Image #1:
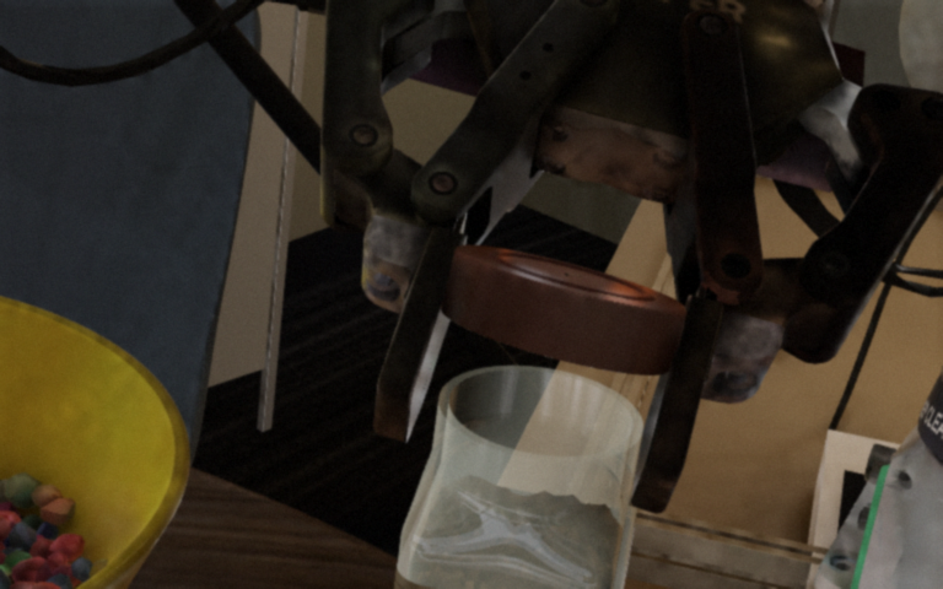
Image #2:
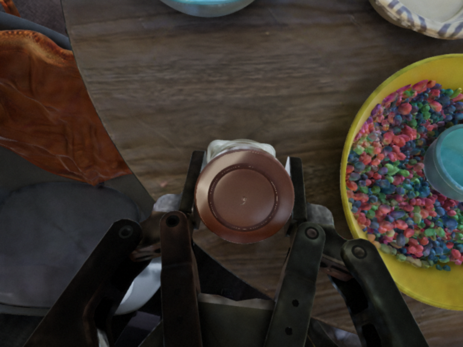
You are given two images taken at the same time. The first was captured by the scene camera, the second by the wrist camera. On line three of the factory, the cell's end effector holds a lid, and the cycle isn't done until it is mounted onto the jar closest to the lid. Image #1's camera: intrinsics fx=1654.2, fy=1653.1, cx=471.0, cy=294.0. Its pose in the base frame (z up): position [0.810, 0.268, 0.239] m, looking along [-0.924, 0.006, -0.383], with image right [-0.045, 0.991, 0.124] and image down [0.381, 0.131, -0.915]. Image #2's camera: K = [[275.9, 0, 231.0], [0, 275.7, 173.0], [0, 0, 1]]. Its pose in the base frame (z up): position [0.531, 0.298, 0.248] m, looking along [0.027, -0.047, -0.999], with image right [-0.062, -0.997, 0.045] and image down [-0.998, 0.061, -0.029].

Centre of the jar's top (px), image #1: (541, 410)
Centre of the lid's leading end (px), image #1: (554, 339)
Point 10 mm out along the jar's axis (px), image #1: (548, 362)
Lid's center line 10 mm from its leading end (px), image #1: (568, 288)
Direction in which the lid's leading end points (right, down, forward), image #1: [-0.25, 0.96, 0.14]
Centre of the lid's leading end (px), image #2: (244, 190)
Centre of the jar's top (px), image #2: (242, 175)
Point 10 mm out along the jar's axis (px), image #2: (244, 174)
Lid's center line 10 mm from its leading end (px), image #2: (243, 197)
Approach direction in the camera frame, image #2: [-0.04, 0.03, 1.00]
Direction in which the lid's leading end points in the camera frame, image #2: [0.06, -0.22, 0.97]
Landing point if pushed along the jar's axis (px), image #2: (242, 190)
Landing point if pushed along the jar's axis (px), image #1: (546, 393)

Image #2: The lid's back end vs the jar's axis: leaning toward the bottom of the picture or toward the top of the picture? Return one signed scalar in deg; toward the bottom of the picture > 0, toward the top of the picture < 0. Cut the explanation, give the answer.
15

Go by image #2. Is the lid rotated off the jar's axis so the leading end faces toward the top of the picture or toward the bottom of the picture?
Up

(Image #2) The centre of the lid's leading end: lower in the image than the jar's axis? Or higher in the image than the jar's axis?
Lower

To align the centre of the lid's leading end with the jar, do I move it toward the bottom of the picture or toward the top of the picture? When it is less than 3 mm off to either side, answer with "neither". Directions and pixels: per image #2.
Up

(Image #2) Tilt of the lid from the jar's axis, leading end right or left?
Right

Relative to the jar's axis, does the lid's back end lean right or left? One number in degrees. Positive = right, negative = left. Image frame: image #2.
-6
